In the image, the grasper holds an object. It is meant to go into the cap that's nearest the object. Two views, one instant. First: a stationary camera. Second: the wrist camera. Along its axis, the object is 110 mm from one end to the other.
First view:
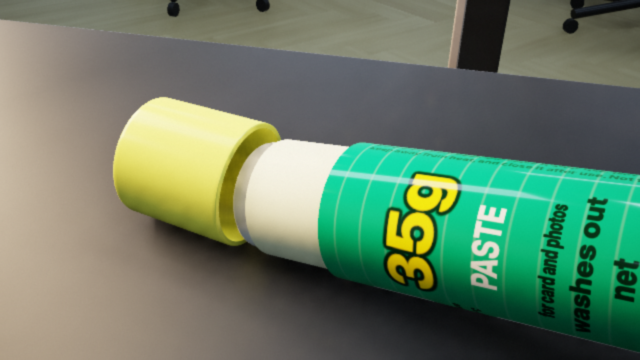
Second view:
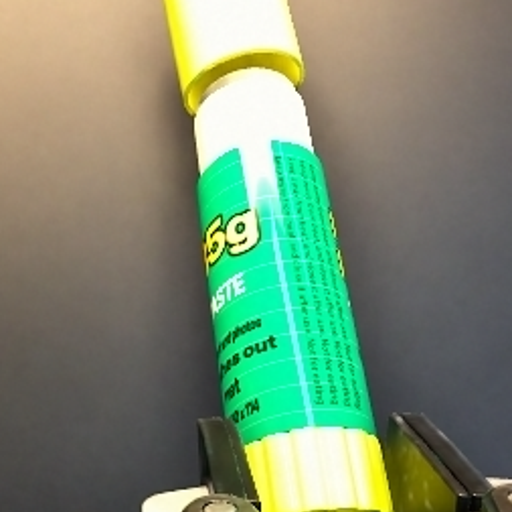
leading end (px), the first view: [266, 194]
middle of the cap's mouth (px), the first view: [252, 185]
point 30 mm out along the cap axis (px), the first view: [368, 221]
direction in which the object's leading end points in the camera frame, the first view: [-0.83, -0.13, 0.54]
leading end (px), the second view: [246, 105]
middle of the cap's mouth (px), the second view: [243, 89]
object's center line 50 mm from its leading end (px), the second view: [274, 275]
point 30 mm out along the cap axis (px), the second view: [268, 198]
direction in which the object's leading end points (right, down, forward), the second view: [-0.07, -0.90, 0.43]
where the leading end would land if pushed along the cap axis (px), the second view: [243, 92]
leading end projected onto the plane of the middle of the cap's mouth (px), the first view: [252, 190]

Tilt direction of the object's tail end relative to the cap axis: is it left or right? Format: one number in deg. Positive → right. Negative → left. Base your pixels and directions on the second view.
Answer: -2.7

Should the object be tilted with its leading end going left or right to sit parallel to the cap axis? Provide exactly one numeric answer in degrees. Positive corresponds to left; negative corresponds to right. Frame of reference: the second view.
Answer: 2.7

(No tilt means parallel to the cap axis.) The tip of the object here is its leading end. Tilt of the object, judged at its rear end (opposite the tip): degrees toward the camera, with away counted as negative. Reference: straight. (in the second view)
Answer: 12.4°

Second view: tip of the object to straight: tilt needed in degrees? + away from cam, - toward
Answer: -12.4°

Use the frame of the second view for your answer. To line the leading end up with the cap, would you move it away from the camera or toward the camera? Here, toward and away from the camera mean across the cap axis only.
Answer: toward

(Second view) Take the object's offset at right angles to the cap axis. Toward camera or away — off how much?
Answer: 1.5 mm away from the camera.

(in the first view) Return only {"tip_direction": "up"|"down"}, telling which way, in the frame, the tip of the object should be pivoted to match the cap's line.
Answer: {"tip_direction": "up"}

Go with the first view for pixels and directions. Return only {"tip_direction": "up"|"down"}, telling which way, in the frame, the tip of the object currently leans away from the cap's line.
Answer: {"tip_direction": "down"}

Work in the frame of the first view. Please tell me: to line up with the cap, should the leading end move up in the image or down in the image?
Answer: up

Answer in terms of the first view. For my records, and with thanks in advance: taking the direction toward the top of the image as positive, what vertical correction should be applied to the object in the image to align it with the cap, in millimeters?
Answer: +1.1 mm
